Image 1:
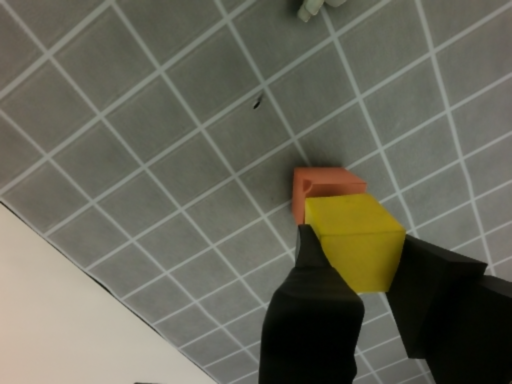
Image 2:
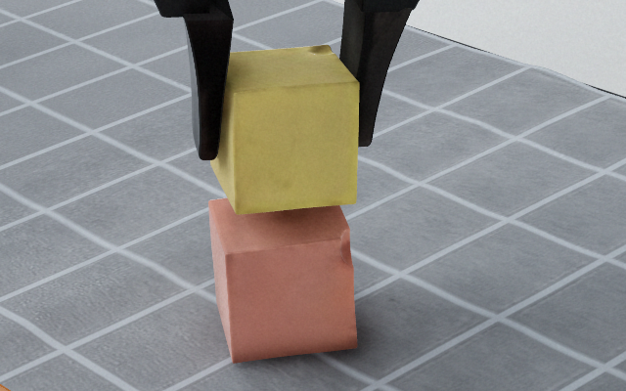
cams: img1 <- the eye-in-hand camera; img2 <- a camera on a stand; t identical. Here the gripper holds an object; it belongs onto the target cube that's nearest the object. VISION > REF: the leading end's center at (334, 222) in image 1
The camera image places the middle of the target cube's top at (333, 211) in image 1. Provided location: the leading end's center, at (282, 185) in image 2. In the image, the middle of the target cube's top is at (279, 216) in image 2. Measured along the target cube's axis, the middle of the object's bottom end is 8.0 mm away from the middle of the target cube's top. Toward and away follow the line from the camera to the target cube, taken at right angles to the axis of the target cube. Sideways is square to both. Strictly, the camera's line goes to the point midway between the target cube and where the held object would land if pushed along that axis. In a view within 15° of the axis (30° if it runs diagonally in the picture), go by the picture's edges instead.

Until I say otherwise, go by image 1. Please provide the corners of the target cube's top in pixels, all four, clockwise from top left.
(305, 184), (368, 182), (358, 235), (301, 237)

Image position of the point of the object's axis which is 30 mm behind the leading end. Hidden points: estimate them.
(353, 258)

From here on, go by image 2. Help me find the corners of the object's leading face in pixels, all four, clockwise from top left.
(209, 164), (325, 156), (358, 206), (235, 215)

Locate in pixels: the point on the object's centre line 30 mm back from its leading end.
(284, 82)

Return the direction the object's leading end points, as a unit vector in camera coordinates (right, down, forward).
[-0.03, 0.91, 0.40]

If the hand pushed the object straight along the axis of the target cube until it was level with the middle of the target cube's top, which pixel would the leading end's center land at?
(283, 210)

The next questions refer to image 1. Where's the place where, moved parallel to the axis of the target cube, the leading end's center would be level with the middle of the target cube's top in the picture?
(330, 216)

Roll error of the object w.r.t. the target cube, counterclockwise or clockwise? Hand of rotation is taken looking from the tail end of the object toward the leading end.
Counterclockwise

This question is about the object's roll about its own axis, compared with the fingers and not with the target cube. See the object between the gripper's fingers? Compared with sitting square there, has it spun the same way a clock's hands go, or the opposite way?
It has spun the opposite way to a clock's hands, by 6°.

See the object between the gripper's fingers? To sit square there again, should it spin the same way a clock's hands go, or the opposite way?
It should spin the same way as a clock's hands, by 6°.

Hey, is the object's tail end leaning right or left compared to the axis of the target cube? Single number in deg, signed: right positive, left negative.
-5

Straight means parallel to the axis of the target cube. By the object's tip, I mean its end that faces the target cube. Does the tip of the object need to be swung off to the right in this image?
No.

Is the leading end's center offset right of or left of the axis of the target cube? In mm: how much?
Left, 3.4 mm

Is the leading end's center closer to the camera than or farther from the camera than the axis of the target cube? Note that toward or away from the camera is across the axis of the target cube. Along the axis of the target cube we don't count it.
Farther

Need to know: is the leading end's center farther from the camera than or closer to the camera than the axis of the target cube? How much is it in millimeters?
Farther, 1.4 mm

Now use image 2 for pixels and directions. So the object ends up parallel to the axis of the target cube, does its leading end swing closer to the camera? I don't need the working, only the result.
No

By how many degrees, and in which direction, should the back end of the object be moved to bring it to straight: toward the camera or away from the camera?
2°, toward the camera
